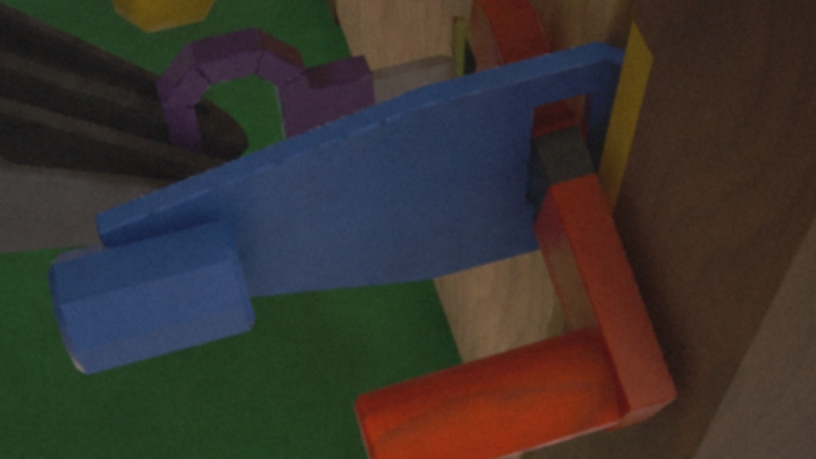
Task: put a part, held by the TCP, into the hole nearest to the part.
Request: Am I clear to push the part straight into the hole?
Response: No. Twist the part 11° clockwise, as seen from its back end. Then guide it straight in.
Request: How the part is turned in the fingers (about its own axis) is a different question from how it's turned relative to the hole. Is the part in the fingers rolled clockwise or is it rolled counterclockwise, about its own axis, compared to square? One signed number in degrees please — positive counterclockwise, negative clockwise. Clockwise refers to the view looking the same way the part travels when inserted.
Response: 13
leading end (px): (456, 76)
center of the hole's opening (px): (469, 70)
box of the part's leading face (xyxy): [453, 52, 458, 98]
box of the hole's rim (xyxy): [464, 39, 475, 100]
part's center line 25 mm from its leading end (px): (315, 109)
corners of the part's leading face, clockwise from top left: (453, 52), (458, 61), (458, 98), (454, 90)
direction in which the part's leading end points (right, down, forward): [0.96, -0.24, 0.11]
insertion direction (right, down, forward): [0.96, -0.25, 0.10]
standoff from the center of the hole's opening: 2 mm
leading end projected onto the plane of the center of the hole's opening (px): (470, 72)
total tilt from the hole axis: 1°
